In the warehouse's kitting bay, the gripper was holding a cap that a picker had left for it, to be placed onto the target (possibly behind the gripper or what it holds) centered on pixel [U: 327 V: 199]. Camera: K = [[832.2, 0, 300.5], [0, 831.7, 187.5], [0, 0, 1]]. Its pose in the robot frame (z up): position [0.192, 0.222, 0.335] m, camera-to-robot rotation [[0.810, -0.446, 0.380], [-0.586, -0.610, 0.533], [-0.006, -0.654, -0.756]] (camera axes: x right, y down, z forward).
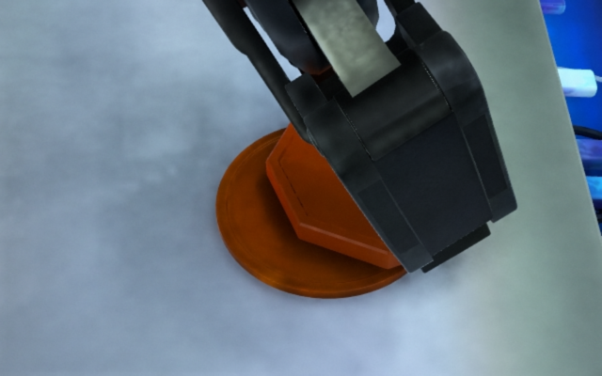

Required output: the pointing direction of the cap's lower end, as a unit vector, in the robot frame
[0.00, -0.02, -1.00]

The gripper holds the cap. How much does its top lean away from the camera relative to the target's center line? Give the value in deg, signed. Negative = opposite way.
1

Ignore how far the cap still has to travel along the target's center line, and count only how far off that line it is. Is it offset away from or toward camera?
Away

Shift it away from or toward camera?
Toward

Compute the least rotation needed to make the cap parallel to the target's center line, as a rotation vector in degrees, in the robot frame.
[1, 0, 0]

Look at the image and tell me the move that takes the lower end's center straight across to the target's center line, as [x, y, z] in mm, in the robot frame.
[-16.6, 4.4, 0.0]

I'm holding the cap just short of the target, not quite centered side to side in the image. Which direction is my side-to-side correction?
Leftward.

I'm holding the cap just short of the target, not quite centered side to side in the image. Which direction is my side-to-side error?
Rightward.

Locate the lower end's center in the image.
(380, 177)

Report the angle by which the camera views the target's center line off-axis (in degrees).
40 degrees

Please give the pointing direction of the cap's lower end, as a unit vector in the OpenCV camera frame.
[0.02, 0.66, 0.75]

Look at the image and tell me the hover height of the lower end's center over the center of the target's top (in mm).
3 mm

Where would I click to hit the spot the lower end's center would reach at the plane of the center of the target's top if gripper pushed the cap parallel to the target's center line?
(379, 183)
